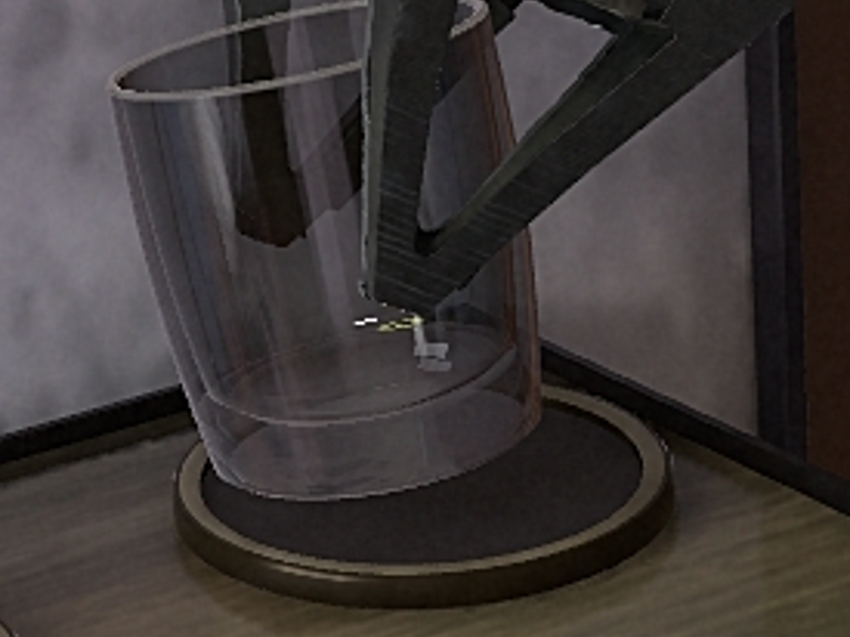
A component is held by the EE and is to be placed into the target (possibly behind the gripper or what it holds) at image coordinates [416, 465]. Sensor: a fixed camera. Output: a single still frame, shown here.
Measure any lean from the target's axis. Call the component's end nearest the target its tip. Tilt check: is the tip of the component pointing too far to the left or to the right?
right
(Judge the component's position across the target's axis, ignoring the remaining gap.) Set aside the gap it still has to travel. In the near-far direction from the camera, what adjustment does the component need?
Move it farther from the camera.
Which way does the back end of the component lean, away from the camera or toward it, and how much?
Away from the camera, 5.0 degrees.
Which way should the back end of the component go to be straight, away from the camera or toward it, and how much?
Toward the camera, 5.0 degrees.
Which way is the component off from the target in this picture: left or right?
left
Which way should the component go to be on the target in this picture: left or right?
right
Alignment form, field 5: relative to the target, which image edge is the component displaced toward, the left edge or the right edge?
Left edge
